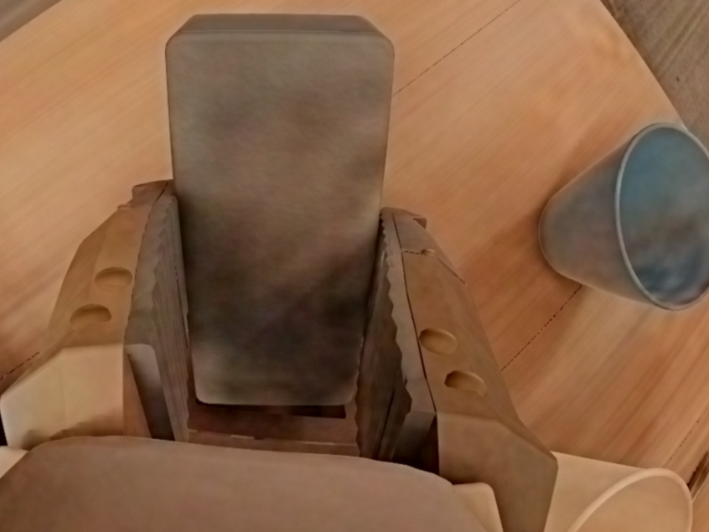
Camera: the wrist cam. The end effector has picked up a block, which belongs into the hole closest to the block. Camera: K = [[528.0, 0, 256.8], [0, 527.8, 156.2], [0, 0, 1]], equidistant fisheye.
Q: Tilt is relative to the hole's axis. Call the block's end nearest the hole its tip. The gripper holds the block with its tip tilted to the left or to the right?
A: The tip is tilted to the right.
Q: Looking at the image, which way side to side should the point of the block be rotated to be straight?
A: Left
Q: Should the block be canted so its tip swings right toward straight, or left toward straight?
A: Left
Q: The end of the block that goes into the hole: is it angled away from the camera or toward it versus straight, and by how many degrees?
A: Away from the camera, 7.5°
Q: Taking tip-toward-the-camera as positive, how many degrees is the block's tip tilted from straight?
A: -7.5 degrees
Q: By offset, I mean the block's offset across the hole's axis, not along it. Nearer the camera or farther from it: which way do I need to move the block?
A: Farther from it.
